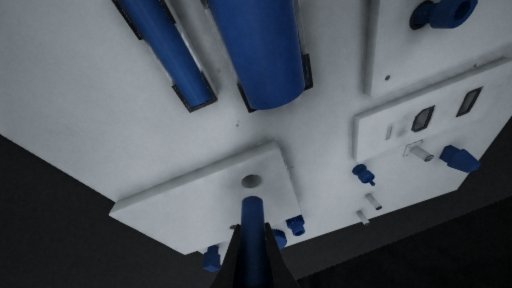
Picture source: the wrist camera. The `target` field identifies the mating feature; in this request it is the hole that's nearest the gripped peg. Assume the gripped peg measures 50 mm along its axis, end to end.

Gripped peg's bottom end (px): (252, 202)
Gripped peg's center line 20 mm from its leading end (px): (253, 229)
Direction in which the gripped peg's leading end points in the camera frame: [-0.04, -0.57, 0.82]
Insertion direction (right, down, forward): [-0.16, -0.58, 0.80]
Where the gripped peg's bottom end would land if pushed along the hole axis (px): (249, 181)
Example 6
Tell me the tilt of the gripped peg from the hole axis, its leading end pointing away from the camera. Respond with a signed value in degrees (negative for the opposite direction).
2
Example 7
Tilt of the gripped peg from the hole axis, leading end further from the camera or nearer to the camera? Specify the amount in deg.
2° further
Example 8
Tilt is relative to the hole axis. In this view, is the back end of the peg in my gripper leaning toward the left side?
Yes
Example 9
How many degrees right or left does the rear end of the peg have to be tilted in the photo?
7° right.
